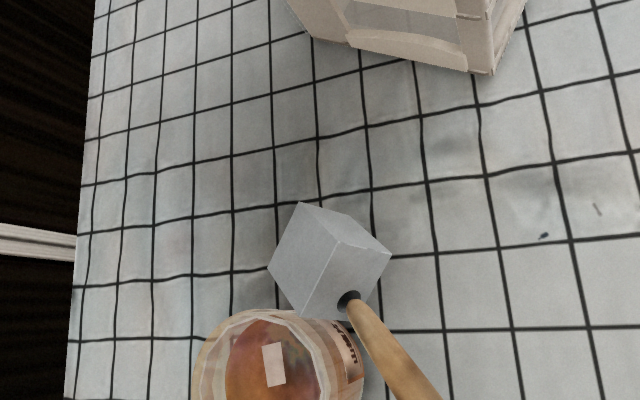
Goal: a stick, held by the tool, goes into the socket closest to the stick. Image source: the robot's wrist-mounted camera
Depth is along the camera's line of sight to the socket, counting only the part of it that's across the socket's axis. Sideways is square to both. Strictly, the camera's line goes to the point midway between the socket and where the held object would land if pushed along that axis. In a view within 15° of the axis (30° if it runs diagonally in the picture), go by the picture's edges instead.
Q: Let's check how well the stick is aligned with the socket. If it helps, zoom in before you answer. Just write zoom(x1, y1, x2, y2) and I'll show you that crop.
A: zoom(320, 250, 450, 380)
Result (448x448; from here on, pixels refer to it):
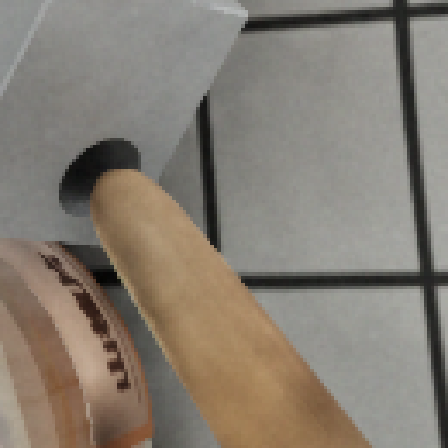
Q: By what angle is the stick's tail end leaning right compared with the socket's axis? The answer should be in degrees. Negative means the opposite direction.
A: -3
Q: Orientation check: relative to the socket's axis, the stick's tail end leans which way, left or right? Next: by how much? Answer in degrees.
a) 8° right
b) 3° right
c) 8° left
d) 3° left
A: d
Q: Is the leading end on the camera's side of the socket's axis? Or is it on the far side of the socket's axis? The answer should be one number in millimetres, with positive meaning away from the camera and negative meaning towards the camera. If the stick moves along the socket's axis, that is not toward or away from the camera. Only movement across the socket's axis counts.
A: -0.6
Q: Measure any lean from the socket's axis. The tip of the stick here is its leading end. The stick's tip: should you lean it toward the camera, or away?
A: toward
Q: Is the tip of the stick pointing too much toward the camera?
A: No
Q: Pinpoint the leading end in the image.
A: (112, 186)
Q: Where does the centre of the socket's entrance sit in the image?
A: (100, 178)
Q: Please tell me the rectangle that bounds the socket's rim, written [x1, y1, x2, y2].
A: [58, 138, 140, 217]
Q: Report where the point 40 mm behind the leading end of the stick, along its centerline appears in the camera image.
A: (232, 359)
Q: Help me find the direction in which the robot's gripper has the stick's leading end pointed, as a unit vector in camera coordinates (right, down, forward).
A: [-0.32, -0.34, 0.88]
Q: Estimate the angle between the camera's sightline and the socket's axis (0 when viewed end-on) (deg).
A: 51°
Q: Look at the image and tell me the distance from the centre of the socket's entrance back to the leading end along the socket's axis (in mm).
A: 3.3 mm
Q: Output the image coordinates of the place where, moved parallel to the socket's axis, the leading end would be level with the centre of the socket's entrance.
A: (101, 173)
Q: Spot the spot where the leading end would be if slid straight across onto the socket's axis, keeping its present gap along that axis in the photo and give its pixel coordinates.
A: (111, 191)
